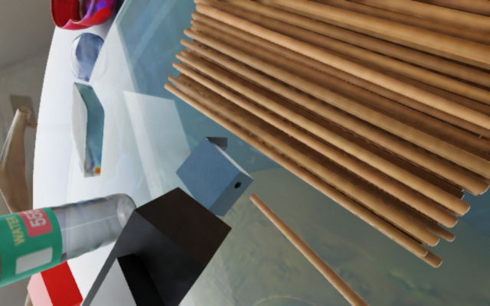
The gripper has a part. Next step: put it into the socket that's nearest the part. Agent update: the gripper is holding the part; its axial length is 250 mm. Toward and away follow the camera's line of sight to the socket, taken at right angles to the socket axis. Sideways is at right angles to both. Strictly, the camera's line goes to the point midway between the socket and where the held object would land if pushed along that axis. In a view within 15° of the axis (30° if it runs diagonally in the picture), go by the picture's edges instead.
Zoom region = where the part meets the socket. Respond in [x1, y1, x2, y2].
[200, 150, 300, 250]
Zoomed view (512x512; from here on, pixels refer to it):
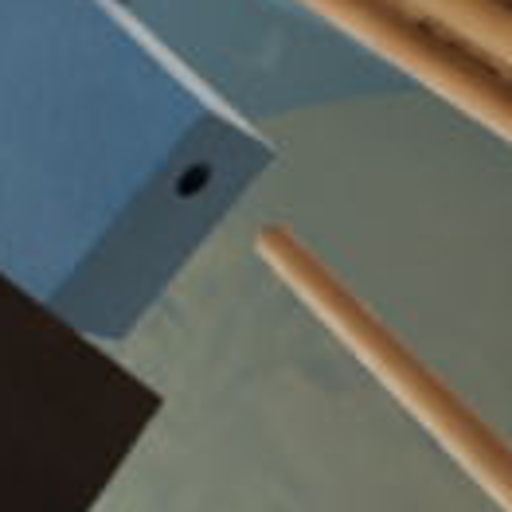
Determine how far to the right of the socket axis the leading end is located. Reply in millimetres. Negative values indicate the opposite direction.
+1.8
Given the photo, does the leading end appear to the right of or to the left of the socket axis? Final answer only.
Right
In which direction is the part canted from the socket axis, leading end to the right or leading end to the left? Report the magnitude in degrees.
0°
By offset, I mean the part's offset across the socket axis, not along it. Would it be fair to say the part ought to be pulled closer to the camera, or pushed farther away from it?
pulled
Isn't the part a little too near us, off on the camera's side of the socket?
No
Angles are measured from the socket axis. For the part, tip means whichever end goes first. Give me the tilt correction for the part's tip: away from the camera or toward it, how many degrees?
Away from the camera, 6°
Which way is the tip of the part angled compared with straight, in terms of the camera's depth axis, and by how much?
Toward the camera, 6°
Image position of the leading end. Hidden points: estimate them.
(265, 234)
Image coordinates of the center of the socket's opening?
(194, 179)
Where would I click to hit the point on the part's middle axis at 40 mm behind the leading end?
(468, 438)
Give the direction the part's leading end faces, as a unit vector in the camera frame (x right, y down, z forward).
[-0.64, -0.57, 0.51]
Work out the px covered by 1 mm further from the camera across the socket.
3.6
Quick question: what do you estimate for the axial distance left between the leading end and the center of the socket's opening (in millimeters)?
13.8 mm
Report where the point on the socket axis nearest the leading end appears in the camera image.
(250, 235)
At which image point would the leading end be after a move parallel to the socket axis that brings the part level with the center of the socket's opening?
(210, 178)
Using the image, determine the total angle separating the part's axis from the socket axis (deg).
6°
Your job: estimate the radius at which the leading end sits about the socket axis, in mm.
3.5 mm
